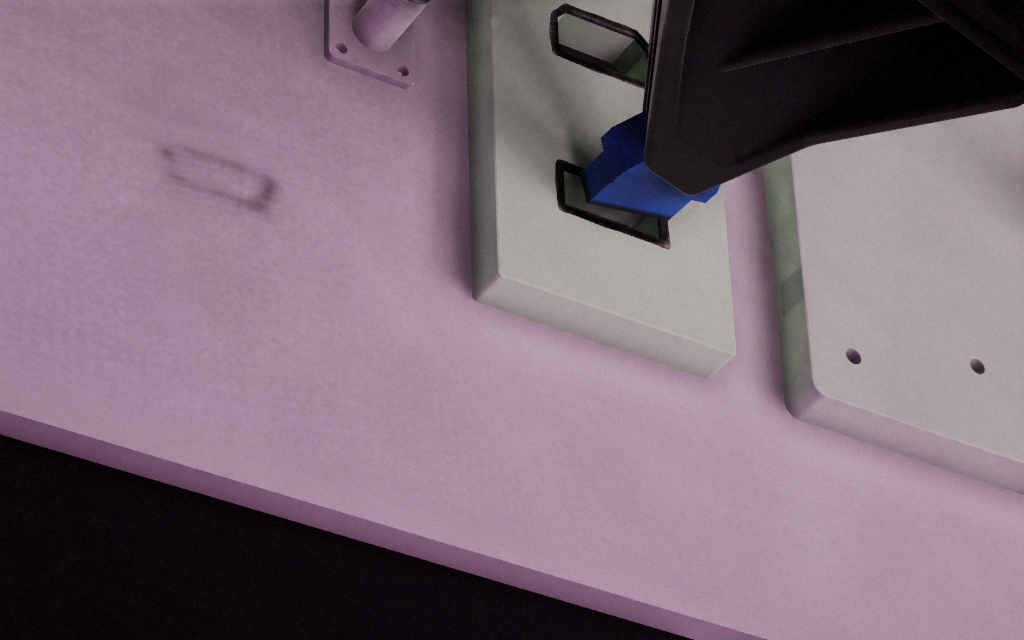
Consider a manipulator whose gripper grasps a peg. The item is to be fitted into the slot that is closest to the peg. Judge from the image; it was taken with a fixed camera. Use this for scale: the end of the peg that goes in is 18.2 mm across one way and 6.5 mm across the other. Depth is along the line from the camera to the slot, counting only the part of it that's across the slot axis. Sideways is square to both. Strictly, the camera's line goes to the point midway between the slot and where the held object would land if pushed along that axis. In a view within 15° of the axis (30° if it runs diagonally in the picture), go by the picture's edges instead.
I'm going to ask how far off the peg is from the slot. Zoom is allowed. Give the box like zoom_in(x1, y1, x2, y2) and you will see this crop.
zoom_in(510, 80, 710, 280)
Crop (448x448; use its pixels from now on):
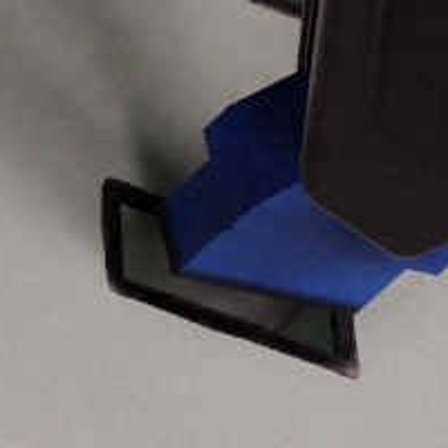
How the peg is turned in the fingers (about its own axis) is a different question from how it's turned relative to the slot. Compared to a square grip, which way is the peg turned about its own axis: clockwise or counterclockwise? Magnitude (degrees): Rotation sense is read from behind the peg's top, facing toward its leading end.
counterclockwise, 14 degrees
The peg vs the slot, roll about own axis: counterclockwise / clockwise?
counterclockwise
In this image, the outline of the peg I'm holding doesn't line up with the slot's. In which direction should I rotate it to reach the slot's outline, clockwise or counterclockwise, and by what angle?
Clockwise, 11°.
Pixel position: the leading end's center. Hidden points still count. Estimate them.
(256,261)
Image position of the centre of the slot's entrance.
(229,276)
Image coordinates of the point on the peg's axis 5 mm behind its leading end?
(293,227)
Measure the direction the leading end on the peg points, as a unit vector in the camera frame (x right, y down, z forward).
[-0.56, 0.50, 0.66]
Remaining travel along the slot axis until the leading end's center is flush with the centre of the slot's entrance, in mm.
3 mm
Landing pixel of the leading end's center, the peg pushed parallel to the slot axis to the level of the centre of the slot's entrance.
(235,282)
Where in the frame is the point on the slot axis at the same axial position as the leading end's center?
(250,255)
